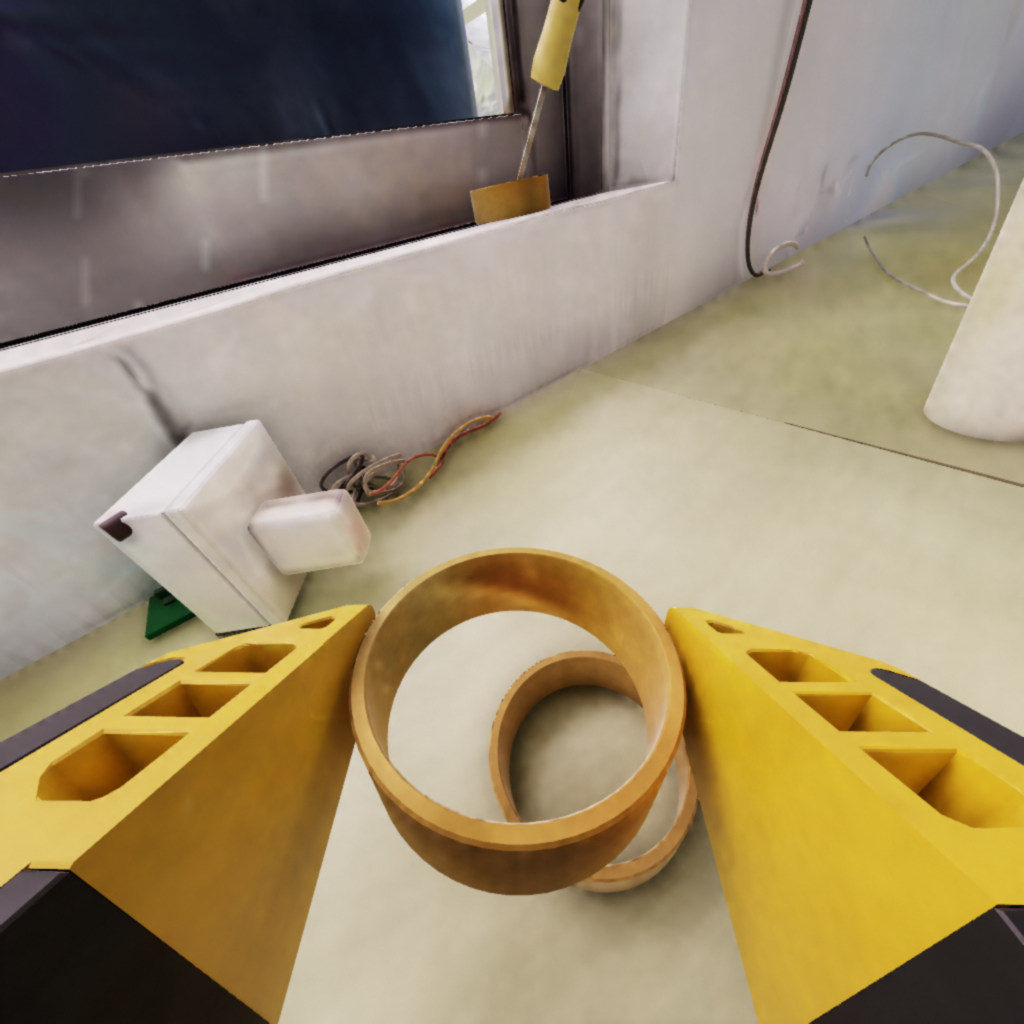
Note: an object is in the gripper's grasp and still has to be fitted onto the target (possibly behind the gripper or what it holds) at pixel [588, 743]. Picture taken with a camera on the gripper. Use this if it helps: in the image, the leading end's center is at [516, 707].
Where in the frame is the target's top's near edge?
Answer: [622, 881]
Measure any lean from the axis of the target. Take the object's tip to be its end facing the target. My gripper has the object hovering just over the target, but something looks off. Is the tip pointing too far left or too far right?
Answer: Too far left.
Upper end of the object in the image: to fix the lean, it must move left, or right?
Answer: left
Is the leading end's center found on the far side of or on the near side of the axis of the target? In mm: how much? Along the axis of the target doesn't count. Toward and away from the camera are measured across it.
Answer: 3 mm to the near side
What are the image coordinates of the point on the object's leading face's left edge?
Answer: [375, 722]
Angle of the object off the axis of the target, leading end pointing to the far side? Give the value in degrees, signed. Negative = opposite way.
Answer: -6
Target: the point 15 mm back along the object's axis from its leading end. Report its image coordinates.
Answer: [516, 671]
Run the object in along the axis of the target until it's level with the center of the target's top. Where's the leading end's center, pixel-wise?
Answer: [536, 765]
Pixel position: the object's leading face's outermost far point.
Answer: [503, 604]
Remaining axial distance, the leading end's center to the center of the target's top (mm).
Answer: 43 mm
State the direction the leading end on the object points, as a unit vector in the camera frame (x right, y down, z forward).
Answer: [0.01, 0.83, 0.56]
